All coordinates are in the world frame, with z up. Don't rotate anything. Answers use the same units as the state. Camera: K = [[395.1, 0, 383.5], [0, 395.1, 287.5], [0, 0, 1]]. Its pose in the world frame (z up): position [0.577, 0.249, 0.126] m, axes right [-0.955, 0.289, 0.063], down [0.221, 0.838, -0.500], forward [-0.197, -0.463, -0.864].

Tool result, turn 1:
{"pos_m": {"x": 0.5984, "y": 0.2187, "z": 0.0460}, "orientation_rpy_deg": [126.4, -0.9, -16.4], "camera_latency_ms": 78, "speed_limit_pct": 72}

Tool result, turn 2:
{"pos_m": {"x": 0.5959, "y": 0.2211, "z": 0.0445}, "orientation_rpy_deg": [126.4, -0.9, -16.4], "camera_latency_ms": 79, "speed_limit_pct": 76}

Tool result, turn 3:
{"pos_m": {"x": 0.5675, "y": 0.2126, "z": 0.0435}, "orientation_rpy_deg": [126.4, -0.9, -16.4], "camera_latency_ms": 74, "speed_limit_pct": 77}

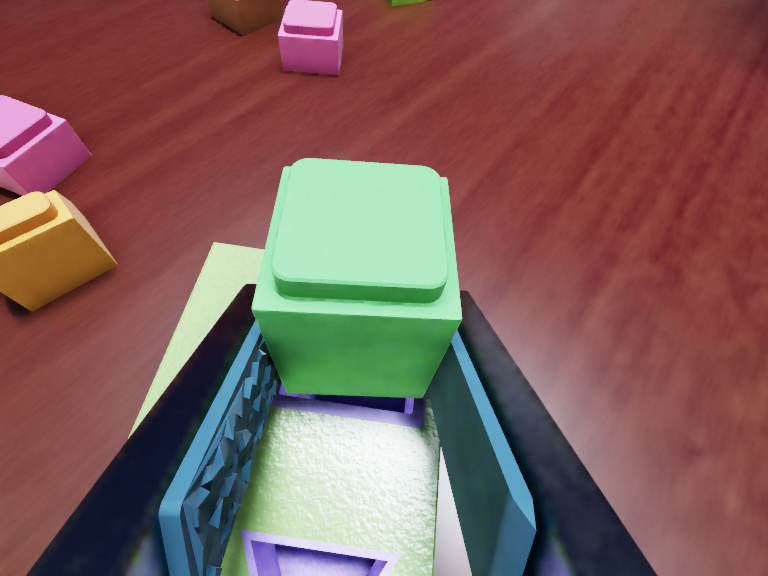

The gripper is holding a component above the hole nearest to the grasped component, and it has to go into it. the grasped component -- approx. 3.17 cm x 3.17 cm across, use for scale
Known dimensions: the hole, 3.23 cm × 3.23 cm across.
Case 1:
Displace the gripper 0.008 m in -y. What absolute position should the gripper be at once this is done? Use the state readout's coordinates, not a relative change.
{"x": 0.5675, "y": 0.2046, "z": 0.0435}

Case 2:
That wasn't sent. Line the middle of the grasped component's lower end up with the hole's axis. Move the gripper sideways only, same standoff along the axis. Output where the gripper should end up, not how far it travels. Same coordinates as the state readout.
{"x": 0.5681, "y": 0.2131, "z": 0.0435}
